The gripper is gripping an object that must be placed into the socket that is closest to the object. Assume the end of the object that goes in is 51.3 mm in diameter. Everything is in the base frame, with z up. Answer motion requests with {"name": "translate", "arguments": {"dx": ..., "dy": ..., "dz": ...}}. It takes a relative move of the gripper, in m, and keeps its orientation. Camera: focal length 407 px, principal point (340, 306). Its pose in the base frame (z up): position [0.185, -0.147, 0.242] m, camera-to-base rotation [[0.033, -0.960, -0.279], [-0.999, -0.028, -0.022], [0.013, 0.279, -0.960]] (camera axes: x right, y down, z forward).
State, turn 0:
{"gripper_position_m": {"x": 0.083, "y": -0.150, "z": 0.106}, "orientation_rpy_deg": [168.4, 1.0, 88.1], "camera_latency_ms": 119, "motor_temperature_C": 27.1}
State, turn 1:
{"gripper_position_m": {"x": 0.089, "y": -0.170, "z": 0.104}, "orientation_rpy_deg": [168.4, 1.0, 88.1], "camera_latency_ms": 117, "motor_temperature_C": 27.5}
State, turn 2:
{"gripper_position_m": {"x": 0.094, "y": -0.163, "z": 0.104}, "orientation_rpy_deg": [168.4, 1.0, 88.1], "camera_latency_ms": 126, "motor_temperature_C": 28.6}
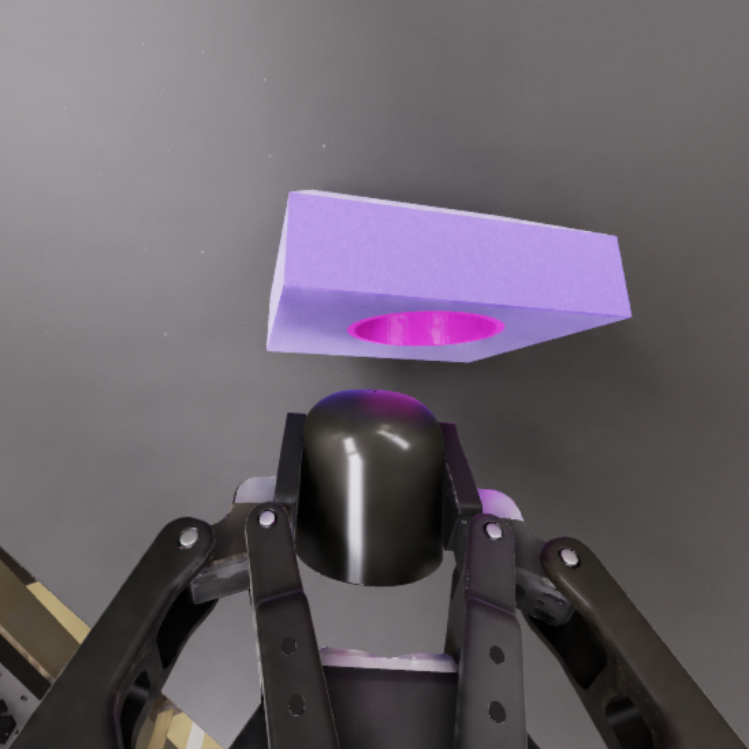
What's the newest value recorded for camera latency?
126 ms
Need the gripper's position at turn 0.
{"x": 0.083, "y": -0.150, "z": 0.106}
